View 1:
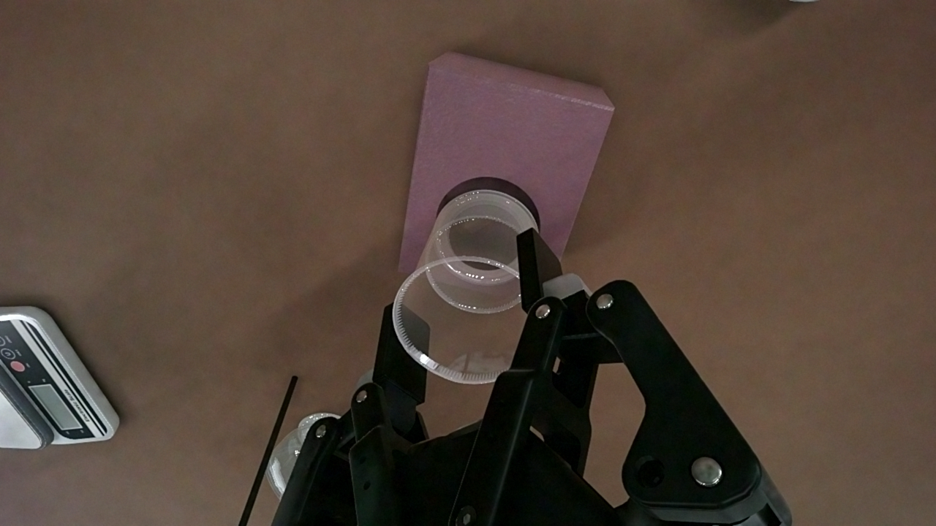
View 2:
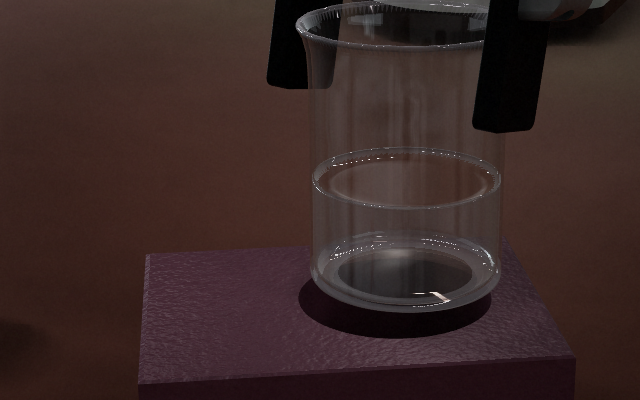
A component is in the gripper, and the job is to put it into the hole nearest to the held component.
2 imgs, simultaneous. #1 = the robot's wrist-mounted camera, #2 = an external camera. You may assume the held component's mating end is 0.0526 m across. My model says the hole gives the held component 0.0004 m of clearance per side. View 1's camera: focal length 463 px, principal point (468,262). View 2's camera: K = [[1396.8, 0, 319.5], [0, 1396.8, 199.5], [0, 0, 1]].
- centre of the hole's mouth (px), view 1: (487,227)
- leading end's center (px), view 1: (486,237)
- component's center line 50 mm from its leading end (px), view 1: (475,292)
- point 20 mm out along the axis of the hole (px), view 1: (483,245)
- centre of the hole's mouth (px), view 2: (394,296)
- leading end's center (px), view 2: (405,277)
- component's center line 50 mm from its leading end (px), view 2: (407,102)
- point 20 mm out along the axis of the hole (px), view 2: (394,229)
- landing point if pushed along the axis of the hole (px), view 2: (405,294)
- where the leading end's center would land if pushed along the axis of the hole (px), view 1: (487,232)
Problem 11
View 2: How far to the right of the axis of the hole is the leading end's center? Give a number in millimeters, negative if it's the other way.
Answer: +2.9
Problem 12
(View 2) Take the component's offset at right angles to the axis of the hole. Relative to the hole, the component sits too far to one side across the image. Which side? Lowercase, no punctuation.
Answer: right
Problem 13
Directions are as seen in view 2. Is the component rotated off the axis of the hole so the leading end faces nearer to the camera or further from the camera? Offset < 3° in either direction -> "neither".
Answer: neither
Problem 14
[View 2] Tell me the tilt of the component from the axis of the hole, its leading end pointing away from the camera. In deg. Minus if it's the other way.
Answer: -1
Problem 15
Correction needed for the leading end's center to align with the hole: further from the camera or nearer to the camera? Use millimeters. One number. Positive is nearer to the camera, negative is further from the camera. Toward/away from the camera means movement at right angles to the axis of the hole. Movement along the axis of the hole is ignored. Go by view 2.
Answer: +1.0
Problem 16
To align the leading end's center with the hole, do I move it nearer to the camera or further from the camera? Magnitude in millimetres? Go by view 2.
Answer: nearer, 1.0 mm
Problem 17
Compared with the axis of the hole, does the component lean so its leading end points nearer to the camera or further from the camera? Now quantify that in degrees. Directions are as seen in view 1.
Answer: nearer, 1°
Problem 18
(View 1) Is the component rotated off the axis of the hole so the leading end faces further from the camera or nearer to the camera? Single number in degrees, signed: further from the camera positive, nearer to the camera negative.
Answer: -1
